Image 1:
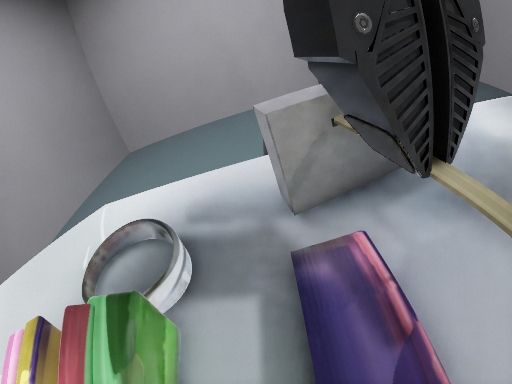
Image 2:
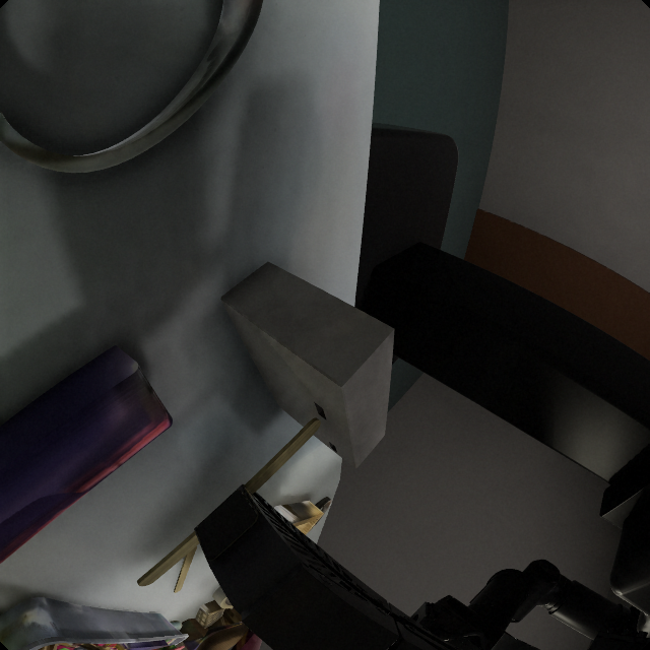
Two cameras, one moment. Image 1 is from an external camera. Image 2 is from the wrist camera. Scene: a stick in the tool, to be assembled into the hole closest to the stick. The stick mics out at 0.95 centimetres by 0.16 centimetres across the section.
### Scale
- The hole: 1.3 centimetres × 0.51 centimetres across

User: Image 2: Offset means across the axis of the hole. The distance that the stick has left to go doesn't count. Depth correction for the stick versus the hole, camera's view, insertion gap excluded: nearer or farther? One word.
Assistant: farther
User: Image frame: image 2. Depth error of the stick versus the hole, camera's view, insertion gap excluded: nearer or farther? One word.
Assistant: nearer
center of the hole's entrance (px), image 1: (341, 119)
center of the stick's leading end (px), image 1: (338, 117)
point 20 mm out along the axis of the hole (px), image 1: (362, 129)
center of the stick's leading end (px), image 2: (319, 420)
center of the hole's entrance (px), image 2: (320, 411)
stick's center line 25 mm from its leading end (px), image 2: (276, 462)
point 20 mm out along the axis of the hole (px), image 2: (288, 444)
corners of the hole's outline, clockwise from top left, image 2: (314, 401), (322, 408), (326, 420), (318, 414)
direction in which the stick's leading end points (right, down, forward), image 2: [0.67, -0.62, 0.41]
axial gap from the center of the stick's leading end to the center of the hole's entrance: 4.4 mm
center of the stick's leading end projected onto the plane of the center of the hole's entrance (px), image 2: (326, 412)
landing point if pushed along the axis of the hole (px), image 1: (334, 115)
